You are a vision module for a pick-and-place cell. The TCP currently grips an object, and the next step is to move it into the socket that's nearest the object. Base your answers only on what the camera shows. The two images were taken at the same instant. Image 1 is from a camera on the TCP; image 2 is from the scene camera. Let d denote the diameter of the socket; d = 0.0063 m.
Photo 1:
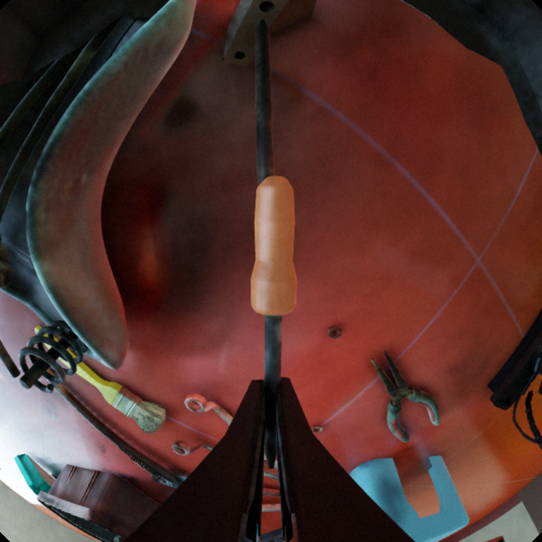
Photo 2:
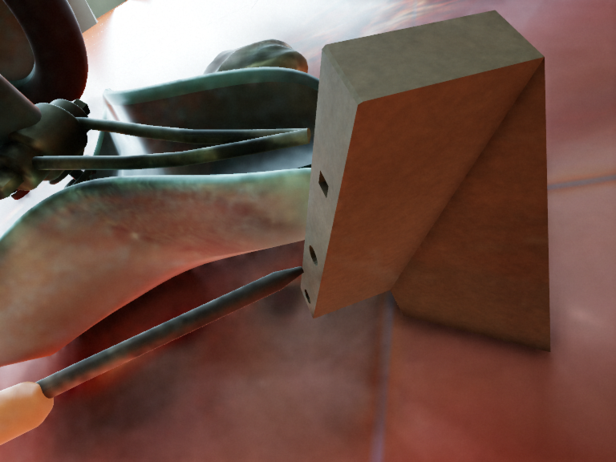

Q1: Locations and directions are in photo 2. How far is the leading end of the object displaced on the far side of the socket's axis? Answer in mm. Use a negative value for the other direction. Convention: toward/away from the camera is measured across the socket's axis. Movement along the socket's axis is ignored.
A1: 5.4
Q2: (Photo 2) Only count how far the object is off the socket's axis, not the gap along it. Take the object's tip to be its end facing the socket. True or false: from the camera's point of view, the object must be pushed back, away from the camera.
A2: False
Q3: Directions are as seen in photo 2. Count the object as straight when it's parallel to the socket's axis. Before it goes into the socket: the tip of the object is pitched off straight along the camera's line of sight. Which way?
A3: Toward the lens
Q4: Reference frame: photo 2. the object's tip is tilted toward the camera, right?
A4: yes
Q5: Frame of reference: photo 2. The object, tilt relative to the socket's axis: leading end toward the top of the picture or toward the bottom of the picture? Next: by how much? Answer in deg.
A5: 5 deg up
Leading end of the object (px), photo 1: (262, 20)
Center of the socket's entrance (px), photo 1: (266, 6)
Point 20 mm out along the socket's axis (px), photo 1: (267, 30)
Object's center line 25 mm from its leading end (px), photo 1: (261, 59)
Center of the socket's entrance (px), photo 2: (313, 255)
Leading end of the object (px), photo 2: (302, 269)
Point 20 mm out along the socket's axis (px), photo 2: (245, 278)
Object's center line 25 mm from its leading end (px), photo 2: (223, 305)
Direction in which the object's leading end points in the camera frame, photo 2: [0.91, -0.40, 0.14]
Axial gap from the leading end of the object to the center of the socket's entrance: 3.2 mm
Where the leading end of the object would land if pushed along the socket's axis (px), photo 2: (312, 265)
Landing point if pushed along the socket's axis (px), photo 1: (262, 16)
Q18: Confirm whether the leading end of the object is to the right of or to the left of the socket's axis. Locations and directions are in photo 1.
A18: Left
